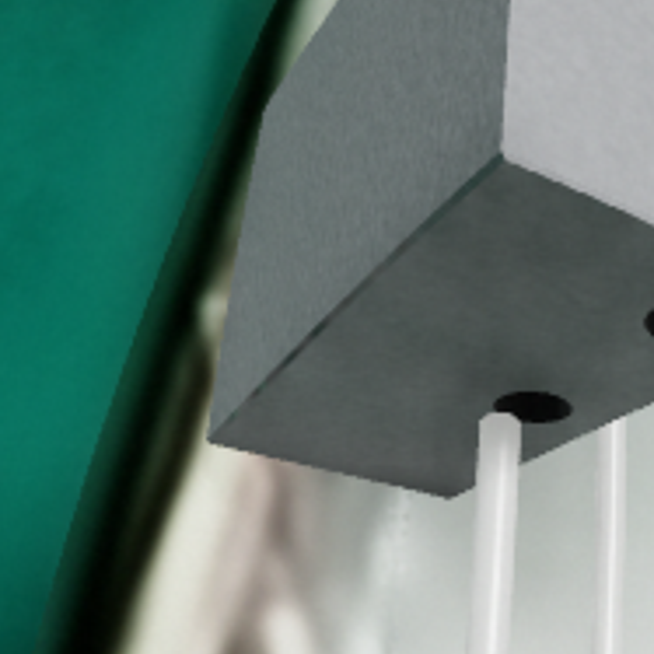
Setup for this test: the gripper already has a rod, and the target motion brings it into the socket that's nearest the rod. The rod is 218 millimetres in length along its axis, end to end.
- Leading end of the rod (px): (500, 418)
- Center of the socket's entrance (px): (533, 407)
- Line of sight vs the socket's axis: 66°
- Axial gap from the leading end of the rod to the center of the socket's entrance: 2.9 mm
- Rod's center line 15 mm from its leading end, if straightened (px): (492, 545)
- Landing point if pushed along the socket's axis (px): (502, 395)
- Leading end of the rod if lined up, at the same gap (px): (532, 430)

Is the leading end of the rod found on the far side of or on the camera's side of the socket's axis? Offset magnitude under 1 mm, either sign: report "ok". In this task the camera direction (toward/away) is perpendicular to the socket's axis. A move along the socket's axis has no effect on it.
Camera's side

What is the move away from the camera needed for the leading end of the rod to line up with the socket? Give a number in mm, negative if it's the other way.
2.9

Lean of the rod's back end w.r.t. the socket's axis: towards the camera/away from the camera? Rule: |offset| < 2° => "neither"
Towards

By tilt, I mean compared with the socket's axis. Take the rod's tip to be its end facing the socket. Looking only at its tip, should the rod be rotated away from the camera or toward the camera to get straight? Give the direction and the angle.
Toward the camera, 4°

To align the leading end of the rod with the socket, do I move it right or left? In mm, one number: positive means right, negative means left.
3.7

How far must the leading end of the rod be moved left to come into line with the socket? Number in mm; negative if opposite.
-3.7
